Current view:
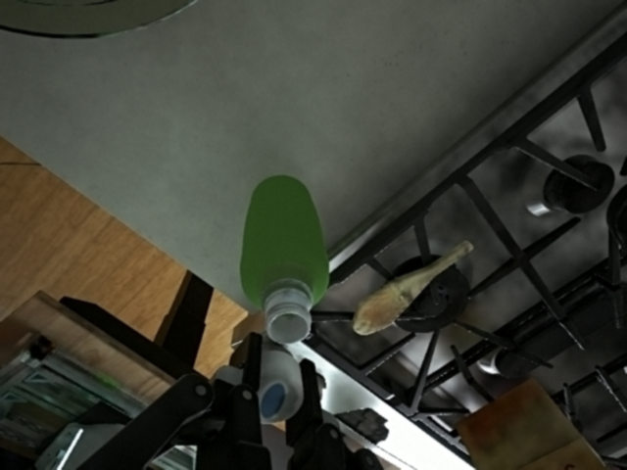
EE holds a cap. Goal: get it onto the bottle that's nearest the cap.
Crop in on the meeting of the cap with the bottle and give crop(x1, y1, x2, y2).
crop(190, 270, 360, 440)
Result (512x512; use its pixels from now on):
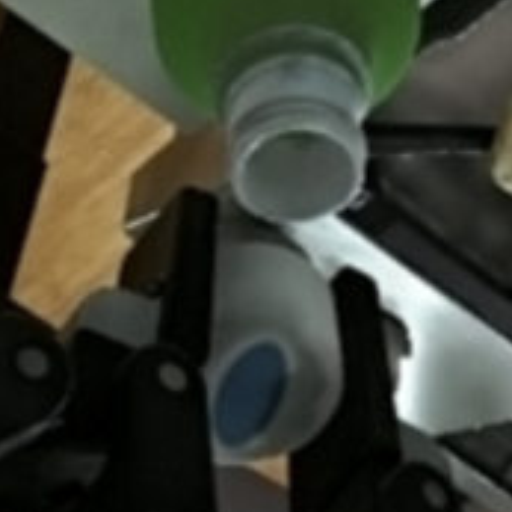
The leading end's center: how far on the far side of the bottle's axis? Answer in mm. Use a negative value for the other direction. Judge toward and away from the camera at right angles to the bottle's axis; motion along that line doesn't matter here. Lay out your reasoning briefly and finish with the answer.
Leading end at (246, 316), bottle at (297, 175)
Gap along the axis ≈ 26.4 mm
Pushed straight on, it lands at (247, 203)
Its miss has a component of 25.0 px further from the camera
Scale that way ≈ 3.94 px/mm
Offset = 25.0 / 3.94 = 6.3 mm
Final answer: 6.3
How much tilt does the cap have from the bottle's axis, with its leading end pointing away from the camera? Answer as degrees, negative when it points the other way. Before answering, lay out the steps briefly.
Leading end at (246, 316)
10 mm back along its center line: (247, 360)
If it were straight, that would be at (245, 367)
The difference has a component of 5.9 px nearer to the camera
At about 4.25 px/mm, that's 5.9 / 4.25 = 1.4 mm
Its back end leans asin(1.4 / 10) = 8° that way, so its leading end points further from the camera
Final answer: 8
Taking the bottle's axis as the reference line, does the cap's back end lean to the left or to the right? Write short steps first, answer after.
Leading end at (246, 316)
10 mm back along its center line: (247, 360)
If it were straight, that would be at (245, 367)
The difference has a component of 2.8 px to the right
At about 6.29 px/mm, that's 2.8 / 6.29 = 0.4 mm
Its back end leans asin(0.4 / 10) = 2° that way, so its leading end points to the left
Final answer: right
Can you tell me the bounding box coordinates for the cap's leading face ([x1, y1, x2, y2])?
[156, 242, 333, 386]
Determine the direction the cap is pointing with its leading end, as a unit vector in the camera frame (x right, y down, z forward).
[-0.15, -0.32, 0.94]
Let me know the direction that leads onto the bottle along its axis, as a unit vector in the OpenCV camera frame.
[-0.10, -0.45, 0.89]
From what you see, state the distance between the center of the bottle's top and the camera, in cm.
19.7 cm
